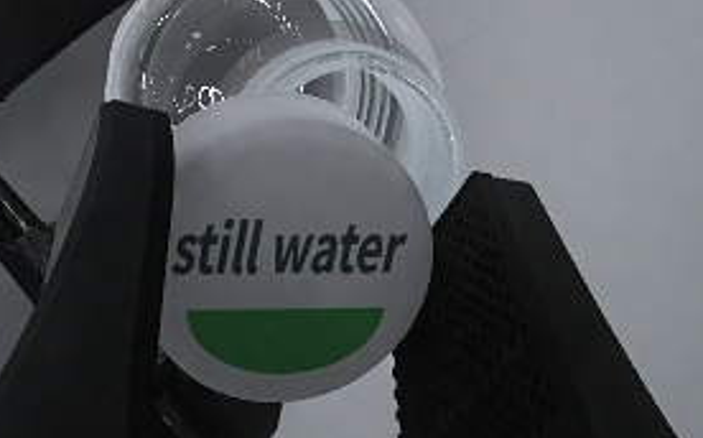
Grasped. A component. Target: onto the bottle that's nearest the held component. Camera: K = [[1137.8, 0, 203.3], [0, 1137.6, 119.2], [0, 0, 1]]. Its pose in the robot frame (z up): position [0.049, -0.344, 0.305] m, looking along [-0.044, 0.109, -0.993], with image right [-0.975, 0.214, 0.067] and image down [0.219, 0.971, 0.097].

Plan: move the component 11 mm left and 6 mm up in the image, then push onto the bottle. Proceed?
No. That move goes the wrong way. Swing the component's back end 5° left and 9° up in the image, pivoting on its leading end. Move the component 11 mm right and 6 mm up in the image. Then push it straight on.

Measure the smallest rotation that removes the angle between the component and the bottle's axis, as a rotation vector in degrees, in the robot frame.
[10, 3, 0]

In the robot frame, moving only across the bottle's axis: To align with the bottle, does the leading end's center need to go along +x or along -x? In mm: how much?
12 mm -x

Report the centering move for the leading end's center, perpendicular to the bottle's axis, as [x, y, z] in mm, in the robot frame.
[-11.9, -4.0, 0.0]

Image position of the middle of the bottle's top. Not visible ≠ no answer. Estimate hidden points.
[356, 164]

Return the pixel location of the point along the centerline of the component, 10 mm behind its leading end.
[285, 261]

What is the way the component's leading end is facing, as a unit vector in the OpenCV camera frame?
[-0.15, -0.25, 0.96]

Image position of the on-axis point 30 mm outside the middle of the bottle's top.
[424, 211]

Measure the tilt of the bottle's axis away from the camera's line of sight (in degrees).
14

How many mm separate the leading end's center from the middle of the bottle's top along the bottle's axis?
Can't tell exactly from nearly end-on: roughly 0 to 8 mm. A look from the side would settle it.

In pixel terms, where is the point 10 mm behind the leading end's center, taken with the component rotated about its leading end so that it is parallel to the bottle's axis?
[277, 246]

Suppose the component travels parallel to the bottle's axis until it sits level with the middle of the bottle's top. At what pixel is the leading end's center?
[262, 222]
